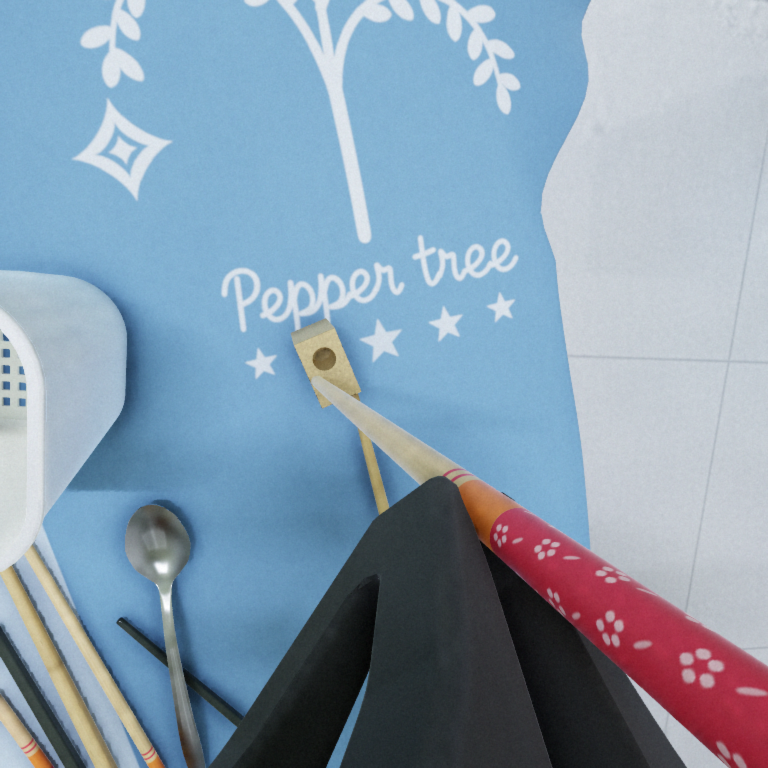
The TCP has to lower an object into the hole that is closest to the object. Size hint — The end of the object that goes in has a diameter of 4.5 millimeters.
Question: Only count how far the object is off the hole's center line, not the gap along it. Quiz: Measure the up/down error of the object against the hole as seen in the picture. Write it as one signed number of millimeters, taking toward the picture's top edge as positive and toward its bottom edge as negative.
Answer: -6.1 mm

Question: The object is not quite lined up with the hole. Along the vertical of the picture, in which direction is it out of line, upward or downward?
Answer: Downward

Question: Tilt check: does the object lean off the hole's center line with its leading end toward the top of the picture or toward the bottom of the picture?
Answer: down

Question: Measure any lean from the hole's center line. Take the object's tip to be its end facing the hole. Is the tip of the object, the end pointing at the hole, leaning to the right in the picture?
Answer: No

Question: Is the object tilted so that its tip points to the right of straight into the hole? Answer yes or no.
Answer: no

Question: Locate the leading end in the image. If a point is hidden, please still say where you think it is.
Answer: (316, 381)

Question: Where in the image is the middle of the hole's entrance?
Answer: (324, 359)

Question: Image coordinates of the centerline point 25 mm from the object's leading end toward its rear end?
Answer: (326, 388)

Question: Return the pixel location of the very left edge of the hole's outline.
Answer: (312, 359)

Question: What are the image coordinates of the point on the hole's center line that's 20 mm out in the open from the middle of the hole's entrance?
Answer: (329, 368)

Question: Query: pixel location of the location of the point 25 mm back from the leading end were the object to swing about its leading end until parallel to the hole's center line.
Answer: (322, 396)

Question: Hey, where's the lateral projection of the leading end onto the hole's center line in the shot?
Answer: (327, 364)

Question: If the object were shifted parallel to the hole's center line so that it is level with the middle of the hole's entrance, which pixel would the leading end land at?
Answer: (314, 374)

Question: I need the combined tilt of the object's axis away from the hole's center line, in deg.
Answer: 7
